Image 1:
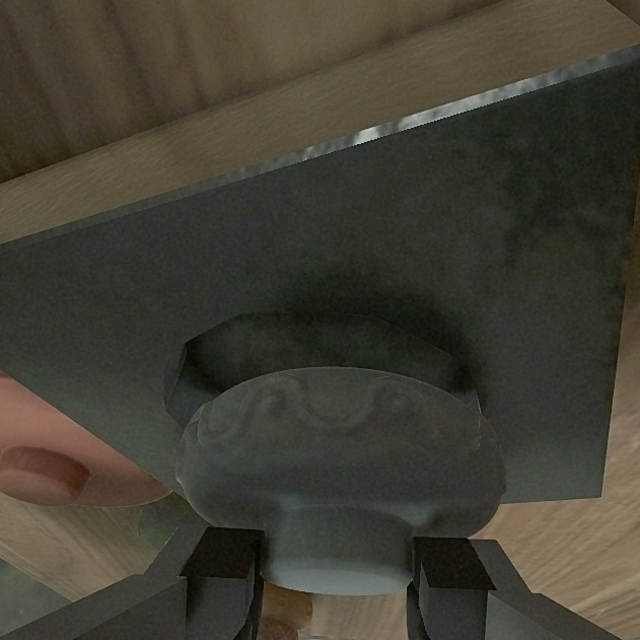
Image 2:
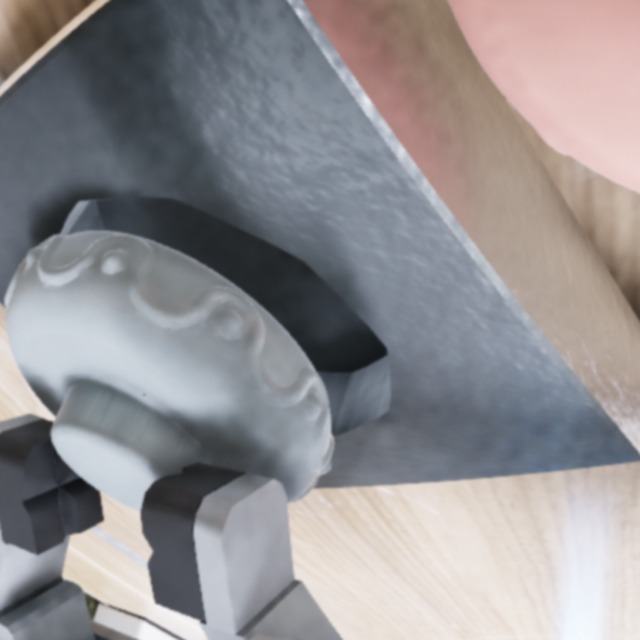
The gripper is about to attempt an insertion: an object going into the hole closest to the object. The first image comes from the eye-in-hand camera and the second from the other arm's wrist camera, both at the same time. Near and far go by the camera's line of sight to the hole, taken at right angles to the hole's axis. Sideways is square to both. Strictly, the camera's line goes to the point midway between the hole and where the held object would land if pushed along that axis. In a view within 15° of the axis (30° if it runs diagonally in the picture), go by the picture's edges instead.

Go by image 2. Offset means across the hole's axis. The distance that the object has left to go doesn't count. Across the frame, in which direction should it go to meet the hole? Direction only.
right
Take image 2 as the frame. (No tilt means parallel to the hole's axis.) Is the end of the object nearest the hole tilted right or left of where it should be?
right
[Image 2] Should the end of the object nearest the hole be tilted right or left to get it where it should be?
left
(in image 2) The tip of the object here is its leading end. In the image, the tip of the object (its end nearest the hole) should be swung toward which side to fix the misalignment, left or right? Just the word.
left
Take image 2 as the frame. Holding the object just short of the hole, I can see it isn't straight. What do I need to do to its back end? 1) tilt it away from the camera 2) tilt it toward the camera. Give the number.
1
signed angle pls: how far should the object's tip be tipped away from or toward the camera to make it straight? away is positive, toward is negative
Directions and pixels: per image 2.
-2°
